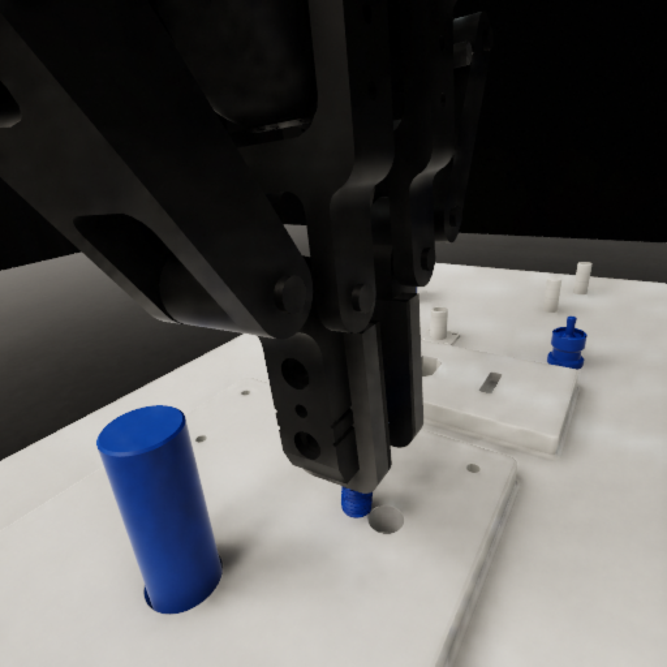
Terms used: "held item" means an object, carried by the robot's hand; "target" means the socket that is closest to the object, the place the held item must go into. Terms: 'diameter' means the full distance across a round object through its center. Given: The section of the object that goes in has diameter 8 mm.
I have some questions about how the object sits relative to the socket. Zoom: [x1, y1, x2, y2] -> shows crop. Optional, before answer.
[300, 440, 440, 580]
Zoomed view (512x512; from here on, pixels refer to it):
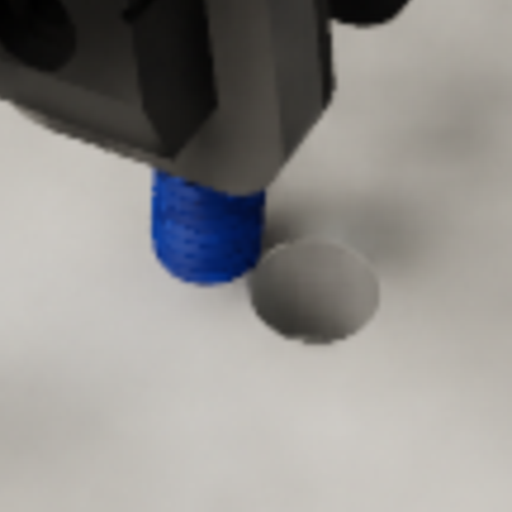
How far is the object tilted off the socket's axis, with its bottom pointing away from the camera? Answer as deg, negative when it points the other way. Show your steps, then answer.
If it were straight, the object would be seen about 45° from end-on
It's seen about 42° from end-on
Its back end leans 45 - 42 = 3° closer to the camera, so its bottom points farther from the camera
=> 3
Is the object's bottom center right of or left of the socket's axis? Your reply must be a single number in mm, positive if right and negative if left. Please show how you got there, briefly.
Bottom at [206, 239], socket at [314, 288]
Gap along the axis ≈ 0.7 mm
Pushed straight in, it lands at [206, 247]
Its miss has a component of 105.7 px left
Scale that way ≈ 14.07 px/mm
Offset = 105.7 / 14.07 = 7.5 mm
=> -7.5
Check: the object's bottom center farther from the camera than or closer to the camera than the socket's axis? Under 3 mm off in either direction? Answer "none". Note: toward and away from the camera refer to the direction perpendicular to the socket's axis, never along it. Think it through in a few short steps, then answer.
Bottom at [206, 239], socket at [314, 288]
Gap along the axis ≈ 0.7 mm
Pushed straight in, it lands at [206, 247]
Its miss has a component of 43.0 px farther from the camera
Scale that way ≈ 11.01 px/mm
Offset = 43.0 / 11.01 = 3.9 mm
=> farther
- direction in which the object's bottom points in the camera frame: [-0.02, 0.89, 0.45]
